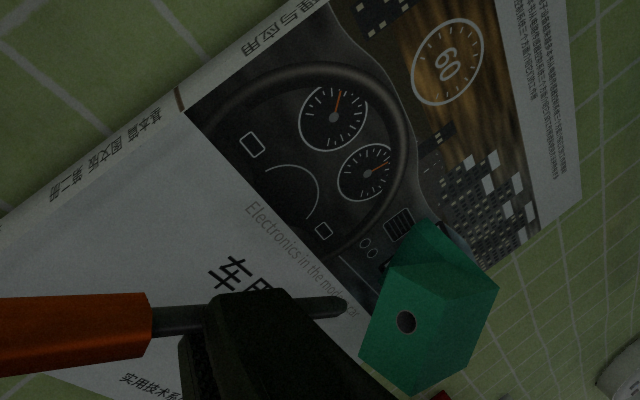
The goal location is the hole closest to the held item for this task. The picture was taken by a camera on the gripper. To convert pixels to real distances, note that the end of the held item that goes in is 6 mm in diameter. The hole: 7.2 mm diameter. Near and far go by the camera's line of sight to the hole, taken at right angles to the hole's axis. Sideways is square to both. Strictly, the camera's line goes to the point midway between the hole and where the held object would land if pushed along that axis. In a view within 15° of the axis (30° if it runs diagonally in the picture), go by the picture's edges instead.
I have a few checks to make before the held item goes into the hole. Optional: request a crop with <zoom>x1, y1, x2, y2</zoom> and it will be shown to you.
<zoom>240, 190, 440, 390</zoom>
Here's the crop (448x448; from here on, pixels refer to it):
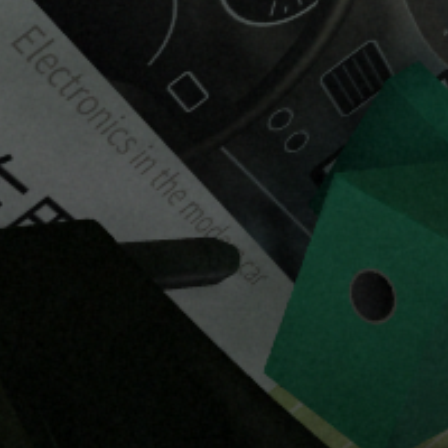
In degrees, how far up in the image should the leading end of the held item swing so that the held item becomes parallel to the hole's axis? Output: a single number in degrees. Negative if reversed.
4
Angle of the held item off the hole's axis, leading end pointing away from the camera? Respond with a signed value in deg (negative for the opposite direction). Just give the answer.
-2
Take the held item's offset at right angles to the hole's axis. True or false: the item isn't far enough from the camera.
False
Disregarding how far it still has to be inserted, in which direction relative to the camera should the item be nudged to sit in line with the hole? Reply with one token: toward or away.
toward
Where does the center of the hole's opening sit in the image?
(372, 296)
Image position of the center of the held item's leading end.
(229, 259)
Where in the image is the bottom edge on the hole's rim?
(379, 320)
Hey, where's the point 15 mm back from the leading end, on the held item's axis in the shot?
(145, 266)
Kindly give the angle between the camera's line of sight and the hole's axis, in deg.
33 deg
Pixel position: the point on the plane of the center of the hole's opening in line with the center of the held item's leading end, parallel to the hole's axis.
(348, 235)
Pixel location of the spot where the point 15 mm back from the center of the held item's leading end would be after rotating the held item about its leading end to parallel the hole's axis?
(149, 274)
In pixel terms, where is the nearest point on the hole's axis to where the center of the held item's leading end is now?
(253, 330)
